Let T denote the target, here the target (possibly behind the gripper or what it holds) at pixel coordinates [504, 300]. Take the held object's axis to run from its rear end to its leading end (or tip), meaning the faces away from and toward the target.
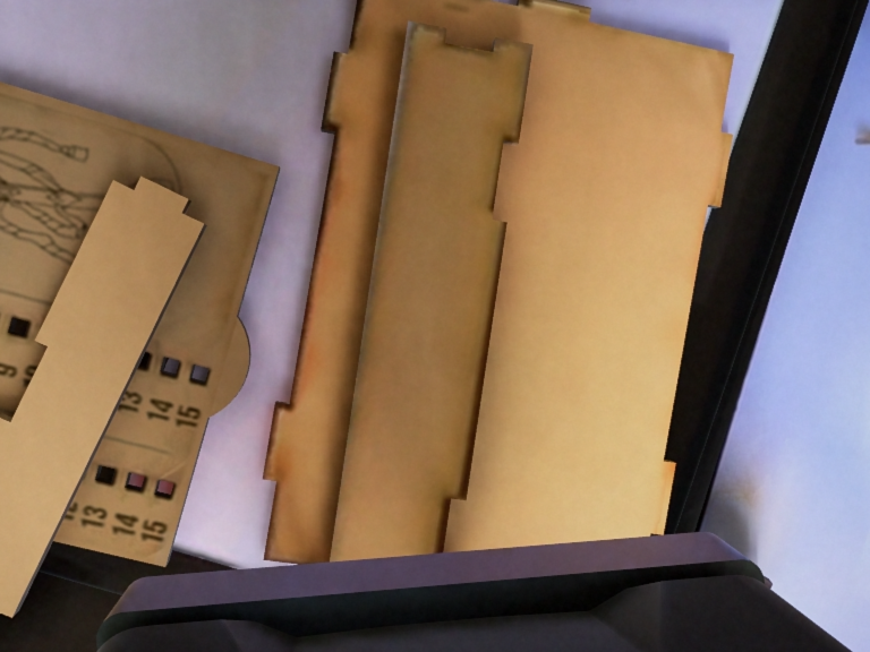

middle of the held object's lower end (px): (417, 360)
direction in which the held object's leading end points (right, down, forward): [-0.09, -0.02, 1.00]
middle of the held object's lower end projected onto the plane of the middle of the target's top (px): (416, 359)
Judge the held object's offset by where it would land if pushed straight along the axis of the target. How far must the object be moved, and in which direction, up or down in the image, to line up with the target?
12.2 mm up
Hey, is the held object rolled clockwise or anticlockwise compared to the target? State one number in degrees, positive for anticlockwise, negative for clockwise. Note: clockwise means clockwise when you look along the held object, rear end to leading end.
+1
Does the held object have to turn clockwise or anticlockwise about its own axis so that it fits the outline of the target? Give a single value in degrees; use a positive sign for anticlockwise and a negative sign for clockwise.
-1
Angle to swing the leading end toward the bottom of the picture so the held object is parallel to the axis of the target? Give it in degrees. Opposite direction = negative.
-1
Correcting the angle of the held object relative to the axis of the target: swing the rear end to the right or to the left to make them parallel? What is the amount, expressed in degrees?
1° right
